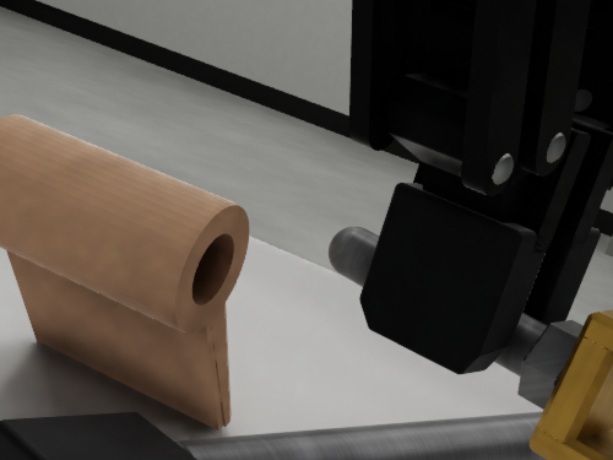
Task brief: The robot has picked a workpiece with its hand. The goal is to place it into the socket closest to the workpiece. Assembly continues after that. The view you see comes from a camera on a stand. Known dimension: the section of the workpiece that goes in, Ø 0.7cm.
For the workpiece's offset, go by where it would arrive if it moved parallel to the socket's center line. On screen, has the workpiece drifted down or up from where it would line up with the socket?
Up
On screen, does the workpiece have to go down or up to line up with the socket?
Down
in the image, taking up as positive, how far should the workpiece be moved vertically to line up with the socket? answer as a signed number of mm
-10 mm
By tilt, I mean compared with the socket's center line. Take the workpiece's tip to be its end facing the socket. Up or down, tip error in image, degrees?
Up 6°
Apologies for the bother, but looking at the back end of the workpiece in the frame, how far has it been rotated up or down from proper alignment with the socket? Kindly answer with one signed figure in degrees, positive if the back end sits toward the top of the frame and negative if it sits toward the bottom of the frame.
-6°
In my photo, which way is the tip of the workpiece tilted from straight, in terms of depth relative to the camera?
Away from the camera
